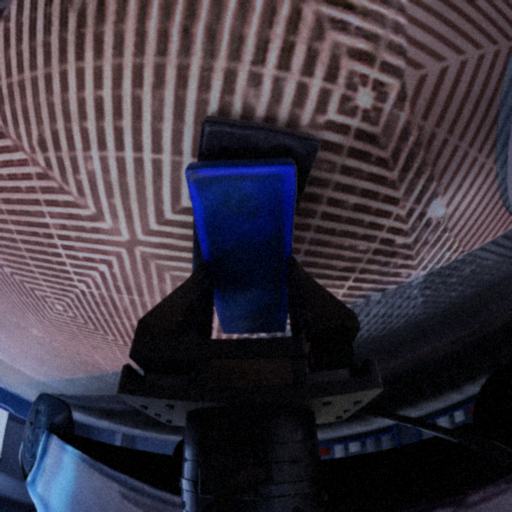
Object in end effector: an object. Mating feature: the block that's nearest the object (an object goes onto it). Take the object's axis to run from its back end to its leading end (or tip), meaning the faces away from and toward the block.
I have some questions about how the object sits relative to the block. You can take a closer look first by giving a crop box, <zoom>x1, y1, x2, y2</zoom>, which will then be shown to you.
<zoom>90, 60, 400, 370</zoom>
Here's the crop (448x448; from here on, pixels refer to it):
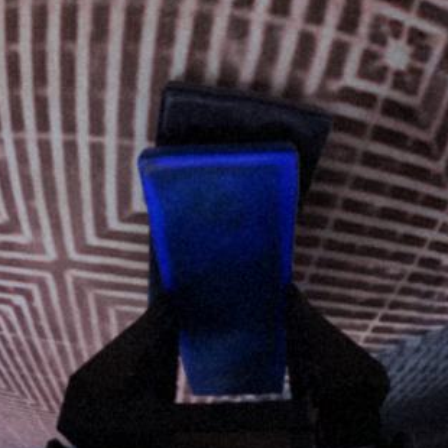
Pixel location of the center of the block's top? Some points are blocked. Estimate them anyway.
(217, 251)
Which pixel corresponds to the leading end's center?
(229, 292)
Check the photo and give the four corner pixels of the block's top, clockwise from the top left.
(160, 89), (335, 120), (252, 344), (147, 333)
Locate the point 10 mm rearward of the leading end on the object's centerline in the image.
(229, 307)
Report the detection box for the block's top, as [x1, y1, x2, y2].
[147, 89, 335, 344]
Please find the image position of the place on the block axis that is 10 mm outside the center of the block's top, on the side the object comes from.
(217, 265)
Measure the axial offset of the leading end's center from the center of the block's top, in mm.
13 mm
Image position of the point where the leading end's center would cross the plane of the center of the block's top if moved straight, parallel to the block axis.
(229, 272)
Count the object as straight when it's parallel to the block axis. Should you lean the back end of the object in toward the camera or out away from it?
away
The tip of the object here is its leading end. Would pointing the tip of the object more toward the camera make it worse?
No
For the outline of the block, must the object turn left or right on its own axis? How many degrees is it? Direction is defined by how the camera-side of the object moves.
right, 14°
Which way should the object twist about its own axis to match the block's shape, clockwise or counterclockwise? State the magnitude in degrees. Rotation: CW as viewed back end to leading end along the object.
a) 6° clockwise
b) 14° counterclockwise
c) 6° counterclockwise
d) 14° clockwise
d
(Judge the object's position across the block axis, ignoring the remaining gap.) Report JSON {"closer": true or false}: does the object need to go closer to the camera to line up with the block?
{"closer": true}
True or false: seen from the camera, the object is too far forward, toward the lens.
False
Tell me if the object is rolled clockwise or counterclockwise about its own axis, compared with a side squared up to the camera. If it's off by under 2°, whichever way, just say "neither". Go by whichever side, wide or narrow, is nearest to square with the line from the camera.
counterclockwise
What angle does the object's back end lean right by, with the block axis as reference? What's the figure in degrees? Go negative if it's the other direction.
0
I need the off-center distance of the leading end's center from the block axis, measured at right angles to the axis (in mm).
15 mm
